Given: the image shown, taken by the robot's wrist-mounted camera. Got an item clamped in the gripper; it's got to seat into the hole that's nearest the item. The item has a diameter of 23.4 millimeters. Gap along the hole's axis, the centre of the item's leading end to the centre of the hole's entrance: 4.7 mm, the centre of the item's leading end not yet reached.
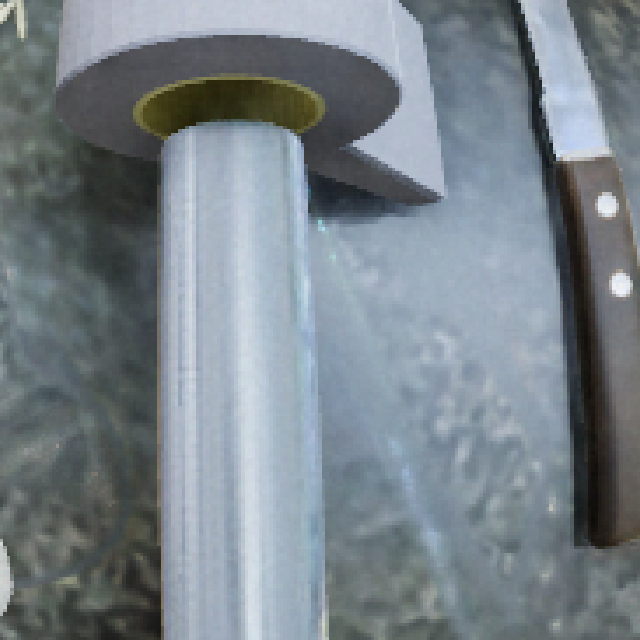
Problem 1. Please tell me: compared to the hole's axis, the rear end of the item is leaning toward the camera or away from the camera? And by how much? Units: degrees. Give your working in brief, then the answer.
If it were straight, the item would be seen about 72° from end-on
It's seen about 67° from end-on
Its rear end leans 72 - 67 = 5° toward the camera, so its leading end points away from the camera
So: toward, 5 degrees
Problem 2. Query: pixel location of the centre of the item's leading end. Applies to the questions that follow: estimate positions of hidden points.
(231, 150)
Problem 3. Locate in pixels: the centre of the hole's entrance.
(229, 115)
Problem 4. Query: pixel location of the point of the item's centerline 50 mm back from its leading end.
(240, 465)
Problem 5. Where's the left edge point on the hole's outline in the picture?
(141, 118)
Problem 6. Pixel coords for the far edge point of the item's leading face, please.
(232, 175)
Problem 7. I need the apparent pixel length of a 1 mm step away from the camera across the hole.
2.3
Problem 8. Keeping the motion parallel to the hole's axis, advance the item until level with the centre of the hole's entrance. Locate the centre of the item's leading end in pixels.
(231, 123)
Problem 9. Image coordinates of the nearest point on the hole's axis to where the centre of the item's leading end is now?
(230, 143)
